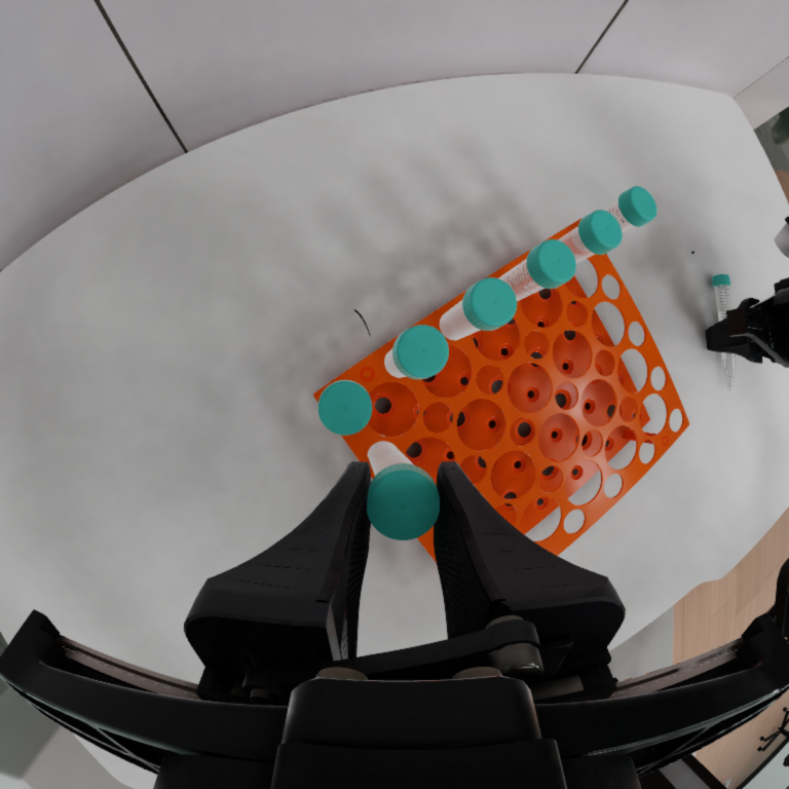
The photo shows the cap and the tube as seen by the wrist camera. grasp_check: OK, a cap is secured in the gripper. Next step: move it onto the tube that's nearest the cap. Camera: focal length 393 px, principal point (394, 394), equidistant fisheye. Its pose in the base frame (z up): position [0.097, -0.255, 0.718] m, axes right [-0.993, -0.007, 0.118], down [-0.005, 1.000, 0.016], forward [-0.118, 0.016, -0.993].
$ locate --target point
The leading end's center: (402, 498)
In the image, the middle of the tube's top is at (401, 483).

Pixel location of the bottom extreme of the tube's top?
(401, 504)
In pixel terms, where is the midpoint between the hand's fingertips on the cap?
(402, 484)
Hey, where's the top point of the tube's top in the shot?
(401, 461)
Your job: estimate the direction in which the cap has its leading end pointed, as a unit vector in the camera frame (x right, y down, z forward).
[0.00, 0.04, 1.00]
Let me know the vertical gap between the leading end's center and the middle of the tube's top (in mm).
33 mm
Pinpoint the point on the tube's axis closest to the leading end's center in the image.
(416, 509)
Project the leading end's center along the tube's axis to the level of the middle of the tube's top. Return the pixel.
(390, 474)
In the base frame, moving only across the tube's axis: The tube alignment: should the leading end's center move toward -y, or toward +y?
+y
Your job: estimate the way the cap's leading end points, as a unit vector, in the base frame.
[-0.12, 0.06, -0.99]
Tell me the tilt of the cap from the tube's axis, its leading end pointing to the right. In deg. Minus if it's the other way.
7
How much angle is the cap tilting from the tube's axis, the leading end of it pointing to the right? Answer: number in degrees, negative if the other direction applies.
7
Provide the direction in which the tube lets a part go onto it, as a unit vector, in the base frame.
[0.00, 0.00, -1.00]
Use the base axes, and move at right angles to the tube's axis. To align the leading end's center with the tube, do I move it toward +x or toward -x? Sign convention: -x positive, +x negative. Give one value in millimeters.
4
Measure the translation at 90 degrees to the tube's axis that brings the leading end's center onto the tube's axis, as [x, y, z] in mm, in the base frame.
[-4.2, 3.7, 0.0]
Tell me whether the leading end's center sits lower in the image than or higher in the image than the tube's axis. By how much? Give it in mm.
higher, 4 mm
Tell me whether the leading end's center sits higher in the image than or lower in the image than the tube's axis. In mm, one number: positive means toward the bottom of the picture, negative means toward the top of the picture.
-4
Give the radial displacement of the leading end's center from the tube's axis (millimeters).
6 mm
